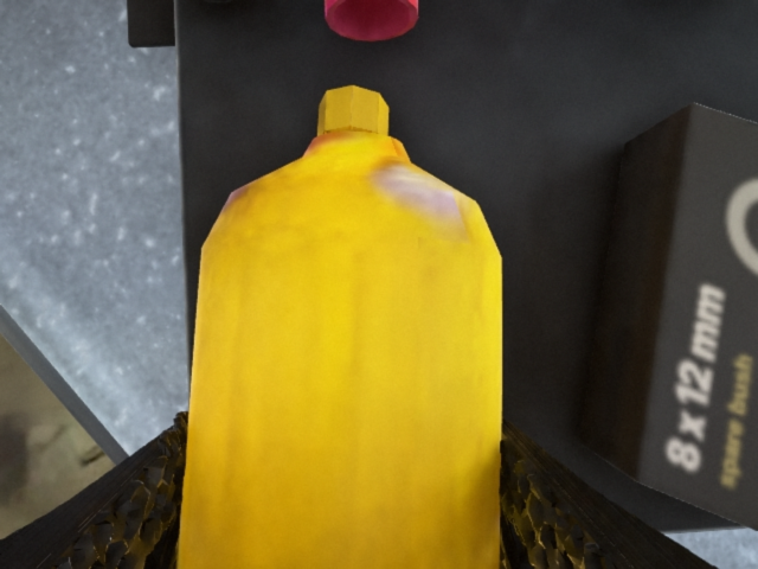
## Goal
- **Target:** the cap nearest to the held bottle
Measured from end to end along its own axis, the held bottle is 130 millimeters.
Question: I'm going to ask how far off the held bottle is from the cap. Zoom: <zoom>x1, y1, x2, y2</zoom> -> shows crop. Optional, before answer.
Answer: <zoom>210, 0, 590, 380</zoom>
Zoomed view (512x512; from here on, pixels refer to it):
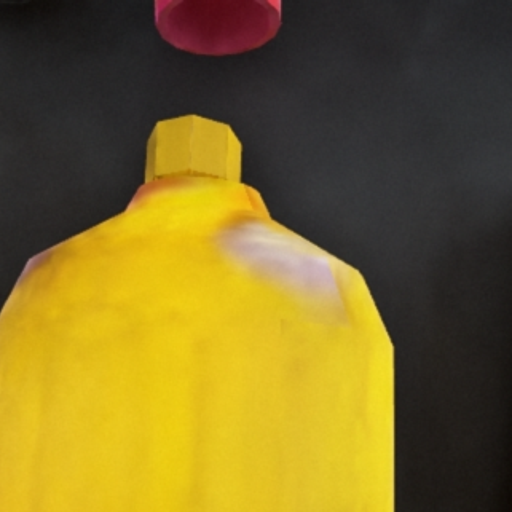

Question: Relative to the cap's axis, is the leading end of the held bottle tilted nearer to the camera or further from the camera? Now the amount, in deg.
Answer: further, 12°

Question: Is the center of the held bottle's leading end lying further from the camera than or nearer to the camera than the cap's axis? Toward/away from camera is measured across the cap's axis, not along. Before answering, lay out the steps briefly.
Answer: Leading end at (194, 142), cap at (218, 24)
Gap along the axis ≈ 17.7 mm
Pushed straight in, it lands at (193, 32)
Its miss has a component of 8.8 px further from the camera
Scale that way ≈ 3.41 px/mm
Offset = 8.8 / 3.41 = 2.6 mm
=> further

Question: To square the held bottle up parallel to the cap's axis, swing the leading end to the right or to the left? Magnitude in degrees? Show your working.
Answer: Leading end at (194, 142)
50 mm back along its center line: (179, 447)
If it were straight, that would be at (197, 444)
The difference has a component of 15.4 px to the left
At about 6.27 px/mm, that's 15.4 / 6.27 = 2.5 mm
Its rear end leans asin(2.5 / 50) = 3° that way, so its leading end points to the right
=> left, 3°

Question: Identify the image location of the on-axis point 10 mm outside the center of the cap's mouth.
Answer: (218, 88)

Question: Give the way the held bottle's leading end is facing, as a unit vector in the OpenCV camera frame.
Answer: [0.04, -0.99, 0.16]
